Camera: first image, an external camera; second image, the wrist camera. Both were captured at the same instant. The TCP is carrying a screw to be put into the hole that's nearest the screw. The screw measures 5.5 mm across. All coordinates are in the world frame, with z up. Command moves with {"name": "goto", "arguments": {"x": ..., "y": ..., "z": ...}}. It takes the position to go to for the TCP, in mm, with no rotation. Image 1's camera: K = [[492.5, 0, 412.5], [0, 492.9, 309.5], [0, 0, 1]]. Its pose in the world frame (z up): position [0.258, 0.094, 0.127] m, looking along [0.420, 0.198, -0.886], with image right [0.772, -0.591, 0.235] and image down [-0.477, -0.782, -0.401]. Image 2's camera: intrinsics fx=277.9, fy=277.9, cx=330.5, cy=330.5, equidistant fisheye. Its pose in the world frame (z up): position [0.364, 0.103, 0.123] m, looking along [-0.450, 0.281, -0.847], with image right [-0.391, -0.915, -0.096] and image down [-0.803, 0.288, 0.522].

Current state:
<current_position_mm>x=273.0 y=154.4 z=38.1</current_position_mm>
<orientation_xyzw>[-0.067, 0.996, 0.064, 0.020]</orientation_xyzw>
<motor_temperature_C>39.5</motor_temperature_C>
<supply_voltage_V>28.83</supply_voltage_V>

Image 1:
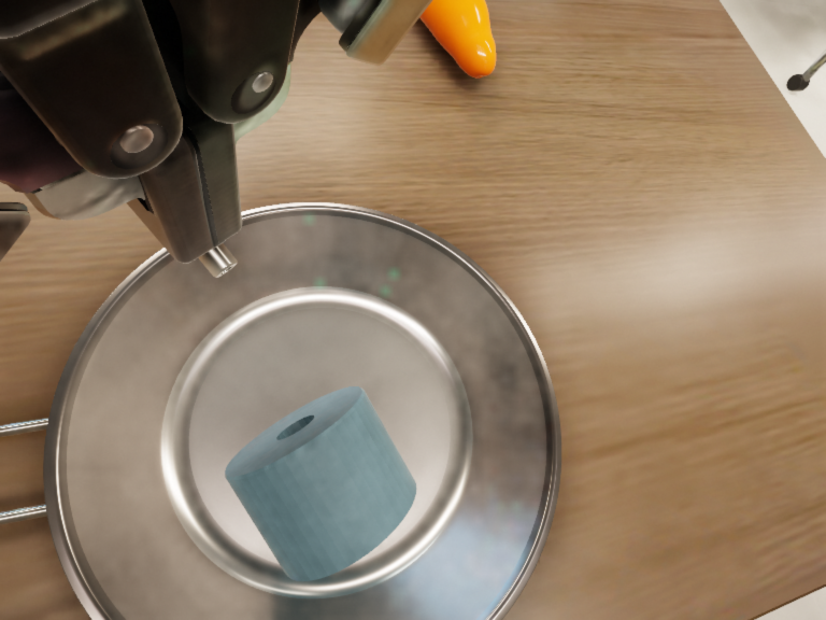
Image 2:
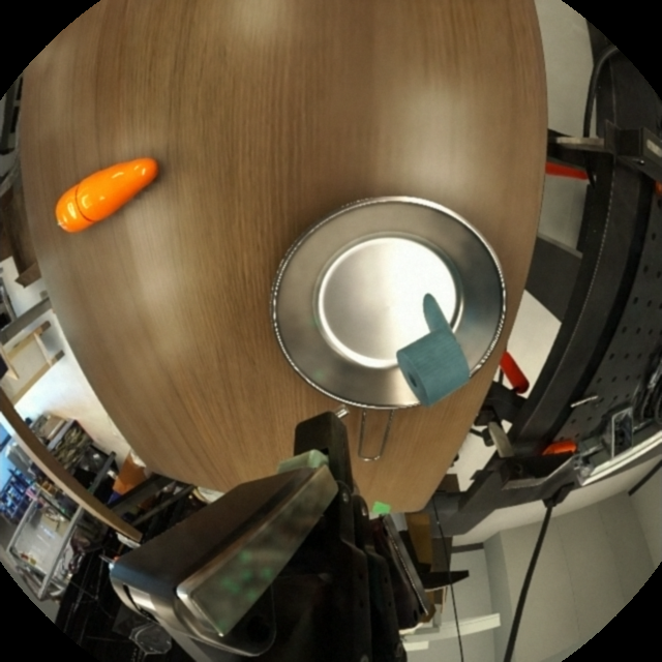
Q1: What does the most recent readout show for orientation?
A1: [-0.067, 0.996, 0.064, 0.020]
